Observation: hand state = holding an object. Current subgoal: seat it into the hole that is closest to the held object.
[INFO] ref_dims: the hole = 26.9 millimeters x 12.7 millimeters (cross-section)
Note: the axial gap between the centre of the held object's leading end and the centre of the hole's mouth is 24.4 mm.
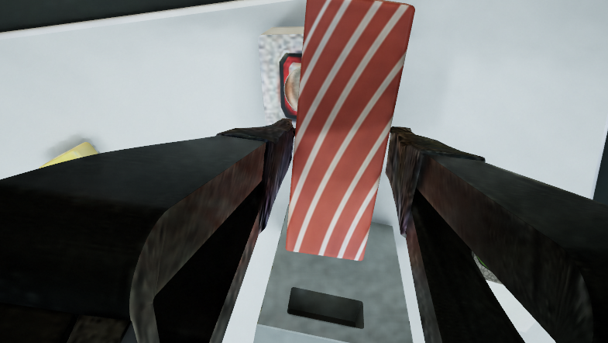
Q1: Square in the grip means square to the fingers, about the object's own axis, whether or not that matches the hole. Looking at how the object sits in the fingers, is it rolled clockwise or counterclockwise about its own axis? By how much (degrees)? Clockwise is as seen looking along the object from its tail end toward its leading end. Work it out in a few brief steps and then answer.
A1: Across its leading end, its midline runs from (287, 241) to (362, 252)
Square in the fingers, that would run from (287, 241) to (362, 252)
So it's rolled about 0°
Final answer: 0°

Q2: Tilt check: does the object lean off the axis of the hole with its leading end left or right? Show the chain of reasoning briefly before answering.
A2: Leading end at (324, 246)
50 mm back along its center line: (346, 99)
If it were straight, that would be at (362, 102)
The difference has a component of 16.1 px left
At about 3.7 px/mm, that's 16.1 / 3.7 = 4.4 mm
Its tail end leans asin(4.4 / 50) = 5° that way, so its leading end points right
Final answer: Right

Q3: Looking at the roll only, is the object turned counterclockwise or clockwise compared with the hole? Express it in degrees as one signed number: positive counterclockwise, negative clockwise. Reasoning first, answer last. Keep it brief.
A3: Across its leading end, its midline runs from (287, 241) to (362, 252)
Matched to the hole, that would run from (287, 241) to (362, 251)
So it's rolled about 0°
Final answer: 0

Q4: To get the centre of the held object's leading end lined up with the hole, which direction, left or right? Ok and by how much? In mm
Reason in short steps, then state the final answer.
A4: Leading end at (324, 246), hole at (326, 307)
Gap along the axis ≈ 24.4 mm
Pushed straight in, it lands at (310, 300)
Its miss has a component of 17.0 px left
Scale that way ≈ 2.83 px/mm
Offset = 17.0 / 2.83 = 6.0 mm
Final answer: 6.0 mm right
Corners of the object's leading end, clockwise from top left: (289, 231), (362, 241), (363, 262), (284, 251)
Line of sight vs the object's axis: 52°
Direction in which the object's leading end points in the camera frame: [-0.11, 0.89, 0.45]
